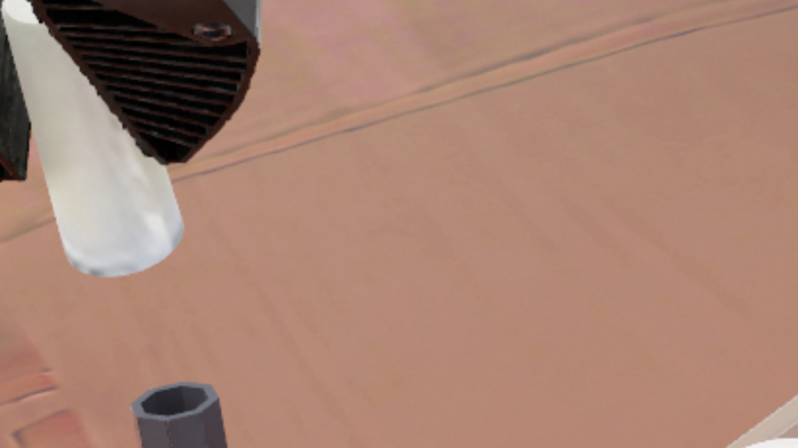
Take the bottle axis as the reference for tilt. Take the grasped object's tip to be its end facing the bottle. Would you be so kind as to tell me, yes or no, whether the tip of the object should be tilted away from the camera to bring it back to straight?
No
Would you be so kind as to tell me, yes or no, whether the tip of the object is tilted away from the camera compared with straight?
Yes
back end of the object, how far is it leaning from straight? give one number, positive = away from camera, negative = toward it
-14°
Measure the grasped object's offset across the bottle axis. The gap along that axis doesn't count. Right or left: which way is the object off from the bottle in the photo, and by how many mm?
Left, 3.0 mm
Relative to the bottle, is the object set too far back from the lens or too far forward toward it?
Too far back from the lens, 3.5 mm.
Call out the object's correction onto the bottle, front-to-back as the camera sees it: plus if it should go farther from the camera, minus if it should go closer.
-3.5 mm
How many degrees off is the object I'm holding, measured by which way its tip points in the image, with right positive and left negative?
5°
